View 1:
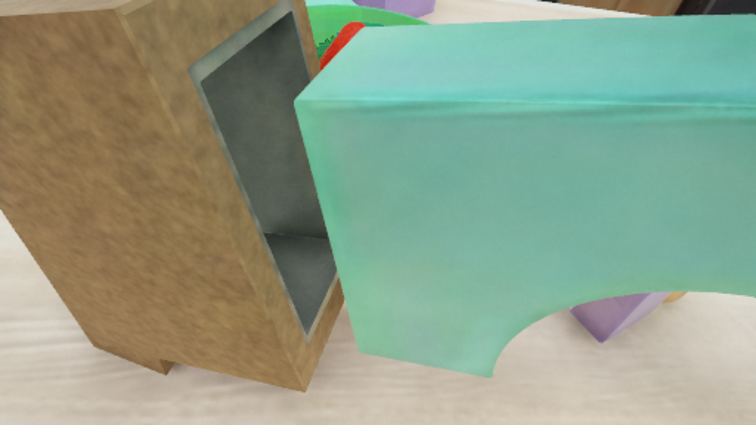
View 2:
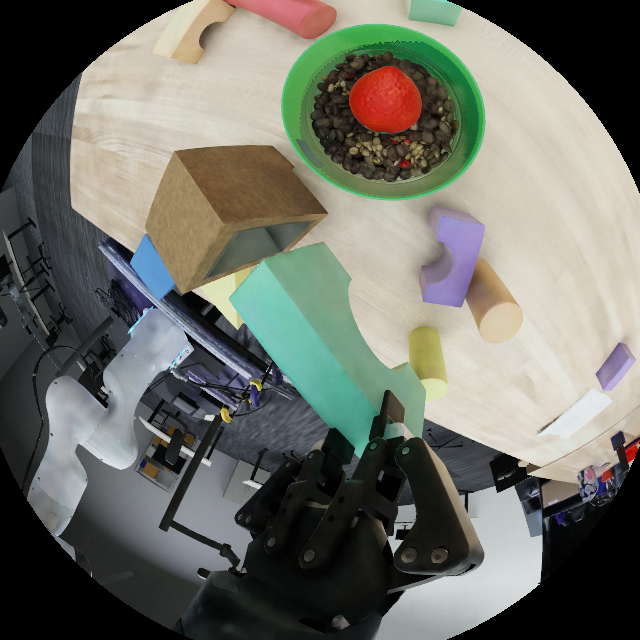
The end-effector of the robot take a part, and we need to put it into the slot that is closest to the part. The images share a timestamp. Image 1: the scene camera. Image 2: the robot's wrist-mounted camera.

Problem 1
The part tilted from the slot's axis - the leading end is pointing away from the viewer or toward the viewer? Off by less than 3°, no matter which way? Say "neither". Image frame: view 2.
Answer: neither
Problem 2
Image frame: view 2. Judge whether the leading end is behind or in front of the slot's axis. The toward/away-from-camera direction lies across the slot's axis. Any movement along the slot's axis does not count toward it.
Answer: behind
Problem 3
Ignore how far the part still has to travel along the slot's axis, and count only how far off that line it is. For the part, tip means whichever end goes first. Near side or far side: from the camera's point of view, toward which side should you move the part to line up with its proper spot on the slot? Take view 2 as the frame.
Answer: Near side
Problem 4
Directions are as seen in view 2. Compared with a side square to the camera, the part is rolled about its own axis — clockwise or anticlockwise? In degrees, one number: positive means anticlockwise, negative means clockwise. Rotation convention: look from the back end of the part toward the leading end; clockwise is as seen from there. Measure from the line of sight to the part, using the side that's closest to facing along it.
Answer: 33
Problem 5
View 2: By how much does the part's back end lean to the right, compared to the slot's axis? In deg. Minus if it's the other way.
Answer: 0
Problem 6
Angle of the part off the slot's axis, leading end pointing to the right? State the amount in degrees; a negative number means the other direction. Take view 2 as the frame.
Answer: 0
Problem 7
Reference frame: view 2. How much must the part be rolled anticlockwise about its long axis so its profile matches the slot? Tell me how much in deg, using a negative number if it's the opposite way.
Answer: 2
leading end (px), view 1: [357, 205]
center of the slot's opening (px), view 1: [300, 189]
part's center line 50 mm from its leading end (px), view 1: [571, 225]
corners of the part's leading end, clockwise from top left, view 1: [359, 25], [391, 258], [356, 352], [290, 97]
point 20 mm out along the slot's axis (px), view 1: [372, 194]
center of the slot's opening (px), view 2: [266, 244]
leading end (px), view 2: [281, 264]
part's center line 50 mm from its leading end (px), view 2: [327, 325]
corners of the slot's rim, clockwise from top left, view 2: [239, 231], [313, 221], [281, 251], [207, 277]
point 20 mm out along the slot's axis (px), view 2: [284, 268]
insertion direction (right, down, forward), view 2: [-0.59, -0.80, -0.09]
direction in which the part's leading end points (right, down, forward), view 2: [-0.60, -0.80, -0.10]
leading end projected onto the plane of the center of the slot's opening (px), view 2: [266, 245]
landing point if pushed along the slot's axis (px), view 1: [299, 199]
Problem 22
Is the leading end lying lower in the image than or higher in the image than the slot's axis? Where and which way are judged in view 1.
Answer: lower
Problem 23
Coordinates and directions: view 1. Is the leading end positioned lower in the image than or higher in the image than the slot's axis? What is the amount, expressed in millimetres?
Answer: lower, 2.9 mm
